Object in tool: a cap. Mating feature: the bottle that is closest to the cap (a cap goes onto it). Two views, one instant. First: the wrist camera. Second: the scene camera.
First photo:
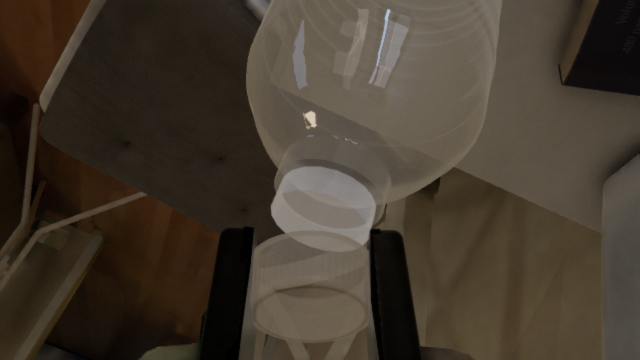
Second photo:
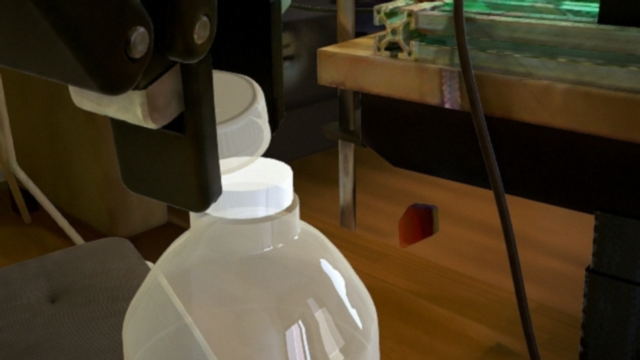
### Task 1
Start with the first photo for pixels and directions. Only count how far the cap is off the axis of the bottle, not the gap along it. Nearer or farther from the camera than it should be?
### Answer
farther
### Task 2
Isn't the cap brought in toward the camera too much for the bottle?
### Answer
No
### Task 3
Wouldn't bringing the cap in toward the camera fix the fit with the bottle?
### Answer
Yes
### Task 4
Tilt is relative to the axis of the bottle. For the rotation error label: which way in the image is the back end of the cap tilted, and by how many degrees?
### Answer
Right, 15°
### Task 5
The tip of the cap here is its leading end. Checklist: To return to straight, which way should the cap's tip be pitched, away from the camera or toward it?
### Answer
The tip should be pitched 7° toward the camera.
